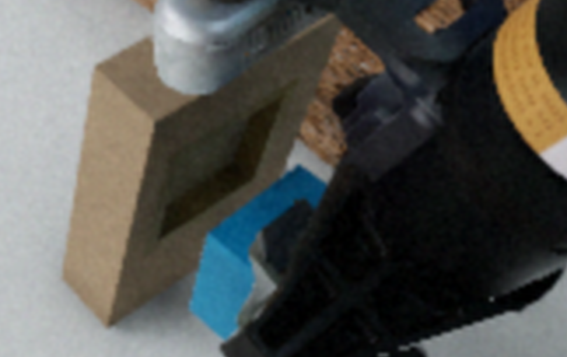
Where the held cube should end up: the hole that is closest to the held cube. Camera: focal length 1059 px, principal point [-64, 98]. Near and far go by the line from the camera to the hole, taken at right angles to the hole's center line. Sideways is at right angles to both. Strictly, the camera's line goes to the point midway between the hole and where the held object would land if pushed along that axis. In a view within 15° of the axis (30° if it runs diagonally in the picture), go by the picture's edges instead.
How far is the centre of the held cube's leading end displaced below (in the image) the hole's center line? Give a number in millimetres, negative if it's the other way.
+12.6
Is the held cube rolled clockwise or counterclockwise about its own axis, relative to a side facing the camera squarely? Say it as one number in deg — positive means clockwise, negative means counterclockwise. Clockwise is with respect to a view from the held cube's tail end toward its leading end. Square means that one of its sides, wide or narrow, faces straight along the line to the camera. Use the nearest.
+34
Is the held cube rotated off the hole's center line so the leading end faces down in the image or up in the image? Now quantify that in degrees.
down, 4°
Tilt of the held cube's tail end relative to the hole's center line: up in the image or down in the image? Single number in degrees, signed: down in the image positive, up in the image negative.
-4
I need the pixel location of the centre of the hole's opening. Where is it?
[219, 169]
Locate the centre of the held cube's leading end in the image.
[242, 237]
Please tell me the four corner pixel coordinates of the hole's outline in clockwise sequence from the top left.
[179, 159], [284, 93], [253, 179], [156, 242]
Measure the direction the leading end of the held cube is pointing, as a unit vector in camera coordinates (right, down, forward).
[-0.62, -0.56, 0.56]
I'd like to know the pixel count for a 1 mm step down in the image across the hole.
2.6
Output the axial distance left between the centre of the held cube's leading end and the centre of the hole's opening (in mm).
23.8 mm
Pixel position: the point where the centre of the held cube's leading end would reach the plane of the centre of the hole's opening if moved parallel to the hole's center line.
[197, 195]
